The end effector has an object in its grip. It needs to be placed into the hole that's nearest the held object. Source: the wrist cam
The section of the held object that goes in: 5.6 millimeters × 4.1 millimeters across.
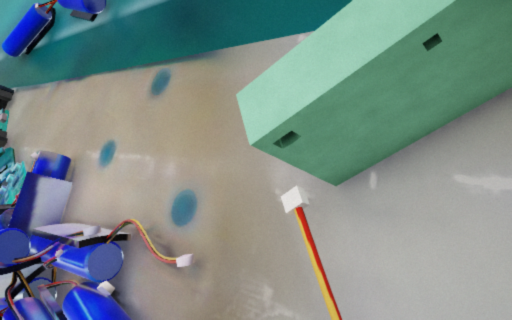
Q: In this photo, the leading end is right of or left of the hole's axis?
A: left
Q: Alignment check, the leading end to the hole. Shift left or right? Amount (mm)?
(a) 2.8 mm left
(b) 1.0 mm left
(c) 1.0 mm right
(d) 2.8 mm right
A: d
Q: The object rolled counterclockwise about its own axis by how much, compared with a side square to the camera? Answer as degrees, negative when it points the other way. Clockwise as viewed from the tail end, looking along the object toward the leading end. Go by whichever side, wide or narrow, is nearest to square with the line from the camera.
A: 33
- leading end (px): (292, 192)
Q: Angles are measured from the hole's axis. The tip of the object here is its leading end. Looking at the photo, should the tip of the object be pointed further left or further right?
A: It should be pointed further left.
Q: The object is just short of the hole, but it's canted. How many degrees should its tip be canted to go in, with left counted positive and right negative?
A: +2°
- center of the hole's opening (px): (287, 140)
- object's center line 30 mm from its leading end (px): (324, 307)
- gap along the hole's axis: 11.7 mm
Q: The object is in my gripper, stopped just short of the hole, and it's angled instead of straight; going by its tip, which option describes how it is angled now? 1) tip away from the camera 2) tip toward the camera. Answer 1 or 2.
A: 1
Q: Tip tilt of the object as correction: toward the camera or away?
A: As correction, the tip should be tilted 7° toward the camera.
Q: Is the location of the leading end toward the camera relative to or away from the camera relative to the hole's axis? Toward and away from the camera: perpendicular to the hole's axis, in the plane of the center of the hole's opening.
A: away
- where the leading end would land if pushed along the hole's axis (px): (281, 155)
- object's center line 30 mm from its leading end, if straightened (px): (330, 310)
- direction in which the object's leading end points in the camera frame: [-0.17, -0.76, 0.63]
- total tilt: 7°
